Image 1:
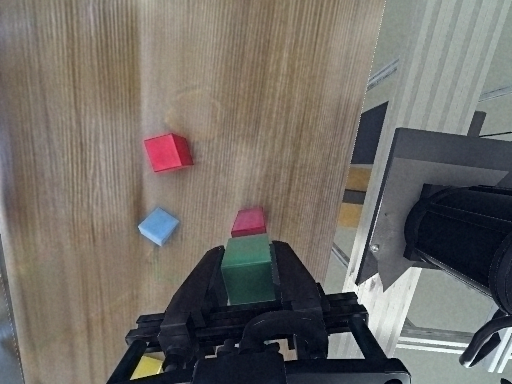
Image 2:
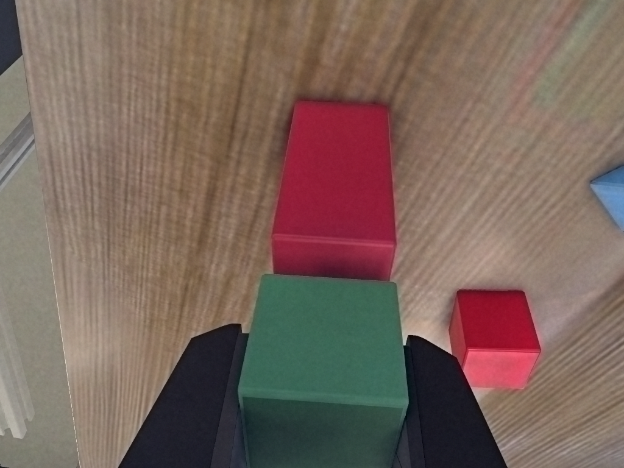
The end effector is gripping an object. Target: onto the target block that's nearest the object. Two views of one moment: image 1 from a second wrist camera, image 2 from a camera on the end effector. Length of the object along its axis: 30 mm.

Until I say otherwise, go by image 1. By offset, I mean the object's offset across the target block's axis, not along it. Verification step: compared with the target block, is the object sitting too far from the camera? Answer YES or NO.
NO
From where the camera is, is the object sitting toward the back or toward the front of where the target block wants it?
front
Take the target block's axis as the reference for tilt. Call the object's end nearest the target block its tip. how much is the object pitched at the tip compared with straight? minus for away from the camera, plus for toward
+6°
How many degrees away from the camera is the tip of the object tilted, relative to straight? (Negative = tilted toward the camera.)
-6°
